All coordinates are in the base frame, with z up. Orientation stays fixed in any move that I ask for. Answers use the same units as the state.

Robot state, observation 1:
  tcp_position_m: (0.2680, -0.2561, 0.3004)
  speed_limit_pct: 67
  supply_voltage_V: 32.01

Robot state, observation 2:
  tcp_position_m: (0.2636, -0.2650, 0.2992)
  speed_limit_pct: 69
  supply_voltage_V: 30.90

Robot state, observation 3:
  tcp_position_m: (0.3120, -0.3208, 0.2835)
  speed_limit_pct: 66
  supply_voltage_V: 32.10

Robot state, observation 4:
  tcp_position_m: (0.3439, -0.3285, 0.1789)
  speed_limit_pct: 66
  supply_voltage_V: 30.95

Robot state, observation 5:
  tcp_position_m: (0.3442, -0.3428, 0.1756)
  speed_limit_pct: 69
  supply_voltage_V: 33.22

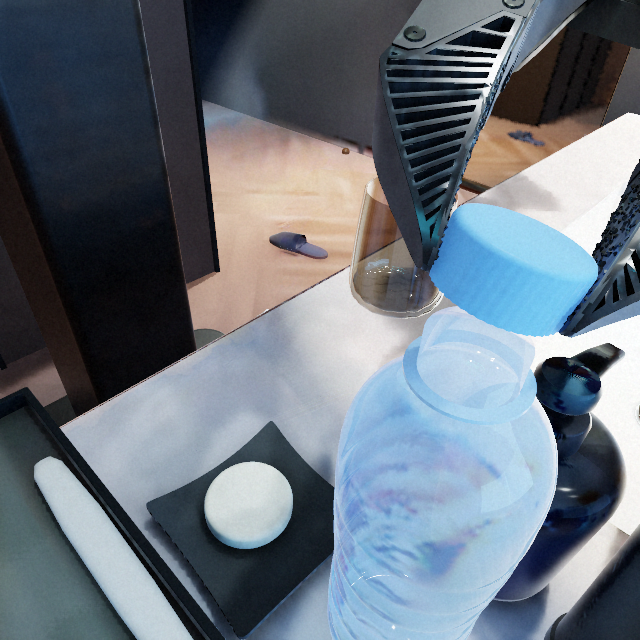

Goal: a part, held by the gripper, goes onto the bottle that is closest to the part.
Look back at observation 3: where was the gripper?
(0.3120, -0.3208, 0.2835)

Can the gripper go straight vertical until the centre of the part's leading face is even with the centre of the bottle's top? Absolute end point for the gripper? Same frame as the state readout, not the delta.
(0.3442, -0.3428, 0.1627)
